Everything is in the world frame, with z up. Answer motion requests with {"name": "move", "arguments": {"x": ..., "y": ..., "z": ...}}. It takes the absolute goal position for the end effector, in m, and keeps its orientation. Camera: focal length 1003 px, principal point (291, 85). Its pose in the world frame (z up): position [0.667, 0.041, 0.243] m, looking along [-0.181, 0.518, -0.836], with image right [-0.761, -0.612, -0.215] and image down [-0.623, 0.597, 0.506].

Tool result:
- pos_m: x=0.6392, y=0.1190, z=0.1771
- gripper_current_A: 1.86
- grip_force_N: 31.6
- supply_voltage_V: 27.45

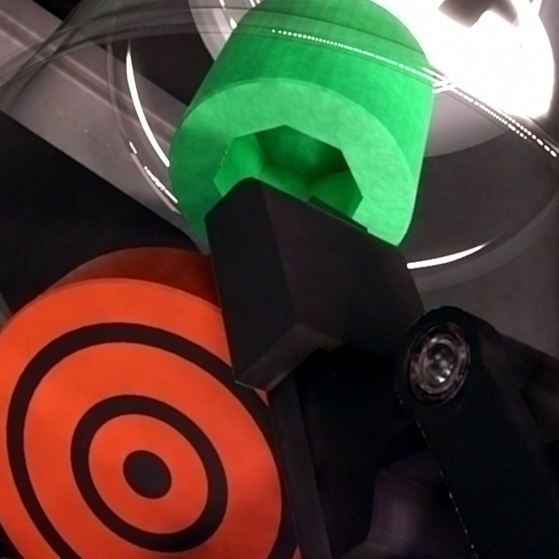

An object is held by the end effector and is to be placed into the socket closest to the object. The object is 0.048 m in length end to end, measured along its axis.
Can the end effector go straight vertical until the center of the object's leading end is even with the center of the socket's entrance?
{"name": "move", "arguments": {"x": 0.6392, "y": 0.1190, "z": 0.1643}}
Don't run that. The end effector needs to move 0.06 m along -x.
{"name": "move", "arguments": {"x": 0.5792, "y": 0.1190, "z": 0.1771}}
